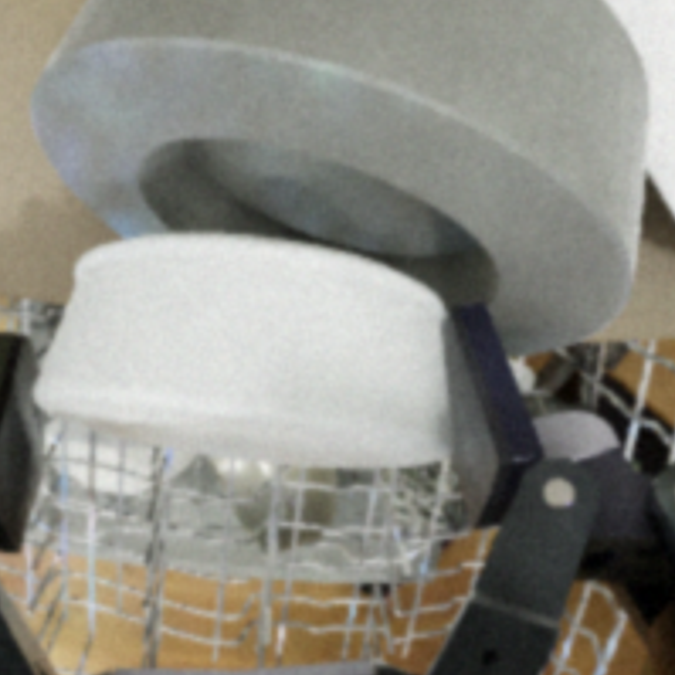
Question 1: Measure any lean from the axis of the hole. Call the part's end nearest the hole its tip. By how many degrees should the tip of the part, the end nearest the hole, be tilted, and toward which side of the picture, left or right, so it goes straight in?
13° to the right
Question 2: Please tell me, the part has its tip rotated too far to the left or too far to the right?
Too far to the left.
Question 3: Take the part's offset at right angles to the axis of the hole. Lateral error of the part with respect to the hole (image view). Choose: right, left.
Left
